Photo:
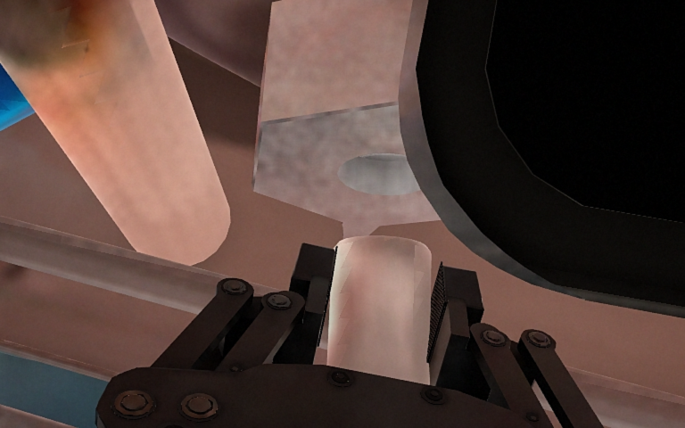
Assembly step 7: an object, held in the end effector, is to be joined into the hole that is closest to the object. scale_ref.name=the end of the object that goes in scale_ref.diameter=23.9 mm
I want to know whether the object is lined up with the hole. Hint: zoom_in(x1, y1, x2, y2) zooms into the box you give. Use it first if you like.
zoom_in(160, 78, 510, 428)
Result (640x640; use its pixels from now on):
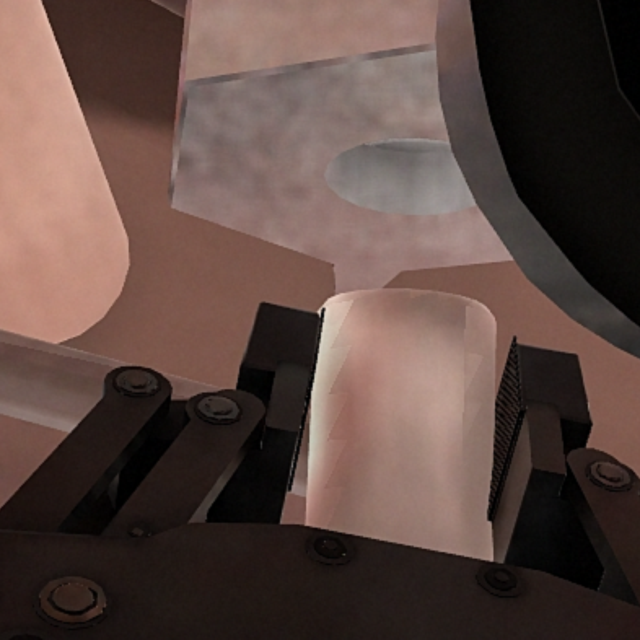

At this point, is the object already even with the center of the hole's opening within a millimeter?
no
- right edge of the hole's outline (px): (504, 180)

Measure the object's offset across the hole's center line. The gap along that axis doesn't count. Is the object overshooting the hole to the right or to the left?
left

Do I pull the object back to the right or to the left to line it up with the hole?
right
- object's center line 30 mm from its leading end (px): (397, 536)
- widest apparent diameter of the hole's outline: 180 px
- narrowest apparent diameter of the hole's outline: 77 px

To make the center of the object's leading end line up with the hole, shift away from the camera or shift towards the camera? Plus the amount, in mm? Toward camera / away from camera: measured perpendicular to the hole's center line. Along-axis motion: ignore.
towards, 0.1 mm
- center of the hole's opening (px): (414, 178)
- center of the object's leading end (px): (406, 308)

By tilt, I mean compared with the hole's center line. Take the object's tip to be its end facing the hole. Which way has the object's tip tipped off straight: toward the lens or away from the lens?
Toward the lens, by 7°.
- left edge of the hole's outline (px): (324, 176)
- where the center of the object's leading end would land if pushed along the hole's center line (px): (409, 179)
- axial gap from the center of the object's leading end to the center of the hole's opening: 19.1 mm
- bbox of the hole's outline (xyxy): [324, 138, 504, 215]

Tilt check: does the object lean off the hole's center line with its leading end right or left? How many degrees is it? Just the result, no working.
right, 1°
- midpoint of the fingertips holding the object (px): (407, 366)
